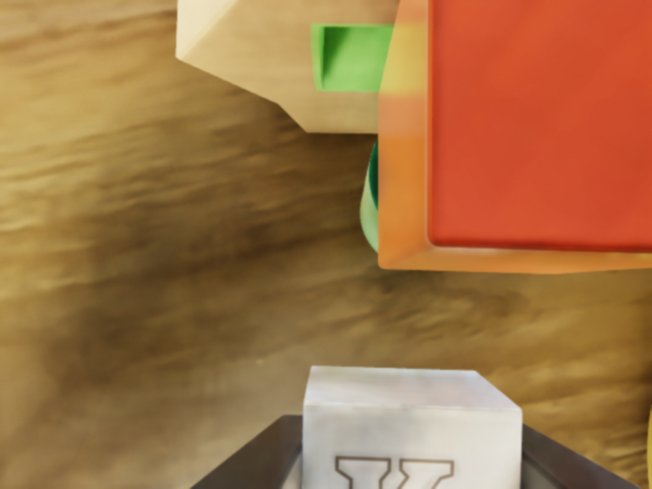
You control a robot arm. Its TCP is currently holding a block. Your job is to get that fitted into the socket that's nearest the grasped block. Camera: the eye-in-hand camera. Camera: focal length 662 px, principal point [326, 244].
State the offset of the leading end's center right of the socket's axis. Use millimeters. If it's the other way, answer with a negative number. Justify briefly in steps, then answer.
Leading end at [401, 383], socket at [407, 63]
Gap along the axis ≈ 55.1 mm
Pushed straight in, it lands at [405, 44]
Its miss has a component of 2.6 px left
Scale that way ≈ 5.88 px/mm
Offset = 2.6 / 5.88 = 0.4 mm
=> -0.4
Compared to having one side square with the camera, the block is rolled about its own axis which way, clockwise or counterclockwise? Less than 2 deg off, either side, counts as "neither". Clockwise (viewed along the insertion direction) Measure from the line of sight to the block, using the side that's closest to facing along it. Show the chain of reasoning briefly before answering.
Across its leading end, its midline runs from [307, 380] to [496, 386]
Square to the camera, that would run from [307, 378] to [498, 388]
So it's rolled about 6° clockwise
=> Clockwise
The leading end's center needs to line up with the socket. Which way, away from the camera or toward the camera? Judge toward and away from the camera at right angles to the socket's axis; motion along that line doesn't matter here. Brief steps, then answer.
Leading end at [401, 383], socket at [407, 63]
Gap along the axis ≈ 55.1 mm
Pushed straight in, it lands at [405, 44]
Its miss has a component of 18.8 px toward the camera
Scale that way ≈ 2.13 px/mm
Offset = 18.8 / 2.13 = 8.8 mm
=> Away
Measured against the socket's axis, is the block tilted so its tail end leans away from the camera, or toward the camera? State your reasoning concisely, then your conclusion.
Leading end at [401, 383]
10 mm back along its center line: [399, 446]
If it were straight, that would be at [400, 447]
The difference has a component of 0.9 px away from the camera
At about 1.42 px/mm, that's 0.9 / 1.42 = 0.6 mm
Its tail end leans asin(0.6 / 10) = 3° that way, so its leading end points toward the camera
=> Away
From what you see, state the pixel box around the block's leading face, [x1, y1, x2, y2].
[301, 364, 523, 408]
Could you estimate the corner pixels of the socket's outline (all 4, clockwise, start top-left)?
[316, 26], [520, 28], [477, 91], [321, 89]
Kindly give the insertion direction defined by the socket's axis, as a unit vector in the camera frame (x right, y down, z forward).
[0.02, -1.00, 0.08]
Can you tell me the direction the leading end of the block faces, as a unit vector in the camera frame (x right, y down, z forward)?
[0.03, -1.00, 0.02]
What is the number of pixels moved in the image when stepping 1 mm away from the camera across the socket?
2.0
